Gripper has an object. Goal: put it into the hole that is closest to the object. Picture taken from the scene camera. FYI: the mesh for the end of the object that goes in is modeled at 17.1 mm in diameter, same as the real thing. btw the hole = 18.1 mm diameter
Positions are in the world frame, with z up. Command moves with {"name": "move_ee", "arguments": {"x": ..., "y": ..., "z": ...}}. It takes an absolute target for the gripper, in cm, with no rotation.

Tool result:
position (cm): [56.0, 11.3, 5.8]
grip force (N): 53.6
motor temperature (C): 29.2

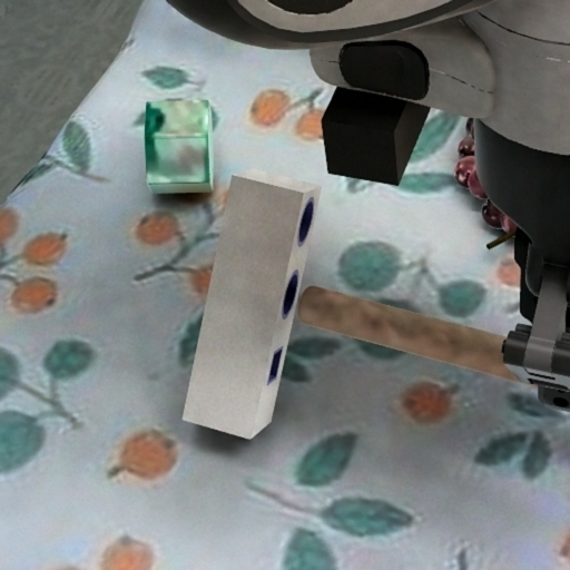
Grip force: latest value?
53.6 N
